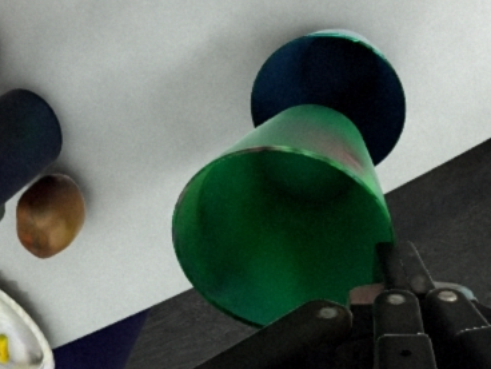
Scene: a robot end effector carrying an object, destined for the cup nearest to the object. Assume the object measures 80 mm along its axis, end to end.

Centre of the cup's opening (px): (327, 110)
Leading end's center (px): (311, 155)
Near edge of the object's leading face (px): (325, 105)
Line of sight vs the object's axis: 26°
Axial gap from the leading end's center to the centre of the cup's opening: 20.3 mm
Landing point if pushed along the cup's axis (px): (316, 138)
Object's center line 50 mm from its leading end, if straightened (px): (296, 210)
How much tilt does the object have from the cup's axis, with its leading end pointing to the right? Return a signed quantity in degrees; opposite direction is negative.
0
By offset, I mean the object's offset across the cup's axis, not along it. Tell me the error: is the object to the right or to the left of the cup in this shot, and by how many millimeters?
To the left, 1.5 millimeters
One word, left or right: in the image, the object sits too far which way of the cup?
left
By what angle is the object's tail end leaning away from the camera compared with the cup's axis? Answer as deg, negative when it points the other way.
-1
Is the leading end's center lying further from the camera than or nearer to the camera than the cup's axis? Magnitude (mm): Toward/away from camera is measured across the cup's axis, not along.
Further, 16.3 mm
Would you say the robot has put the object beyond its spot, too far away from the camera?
Yes
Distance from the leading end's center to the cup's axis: 16.4 mm
